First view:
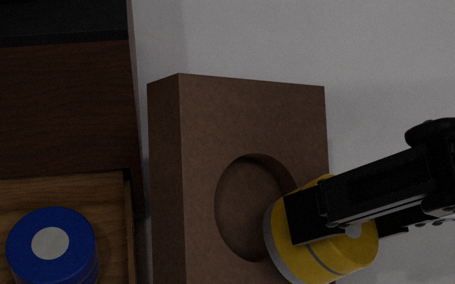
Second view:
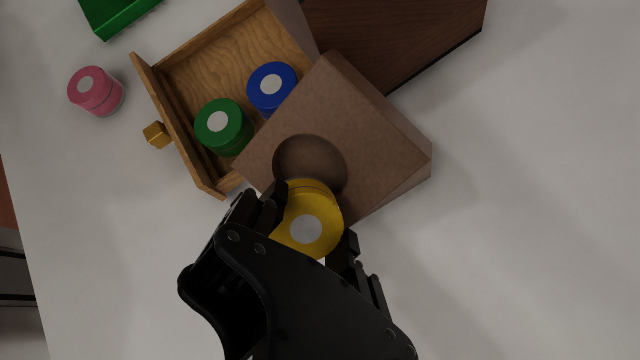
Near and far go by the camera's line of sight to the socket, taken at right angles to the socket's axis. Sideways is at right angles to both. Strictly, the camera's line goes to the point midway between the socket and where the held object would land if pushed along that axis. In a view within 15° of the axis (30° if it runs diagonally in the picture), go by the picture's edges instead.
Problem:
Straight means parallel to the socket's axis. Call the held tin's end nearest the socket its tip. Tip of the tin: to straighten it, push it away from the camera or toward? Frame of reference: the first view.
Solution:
Away

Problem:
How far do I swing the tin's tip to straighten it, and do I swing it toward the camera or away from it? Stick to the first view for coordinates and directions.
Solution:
14°, away from the camera

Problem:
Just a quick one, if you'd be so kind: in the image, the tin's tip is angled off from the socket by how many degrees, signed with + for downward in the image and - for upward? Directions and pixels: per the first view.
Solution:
+19°

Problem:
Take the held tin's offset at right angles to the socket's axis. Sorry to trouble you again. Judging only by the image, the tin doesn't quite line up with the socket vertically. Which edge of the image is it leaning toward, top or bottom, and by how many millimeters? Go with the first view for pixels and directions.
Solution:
Bottom, 16 mm

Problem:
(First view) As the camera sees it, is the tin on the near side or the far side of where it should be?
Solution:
the far side

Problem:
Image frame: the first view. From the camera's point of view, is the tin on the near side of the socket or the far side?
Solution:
The far side.

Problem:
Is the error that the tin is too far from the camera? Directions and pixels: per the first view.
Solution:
Yes
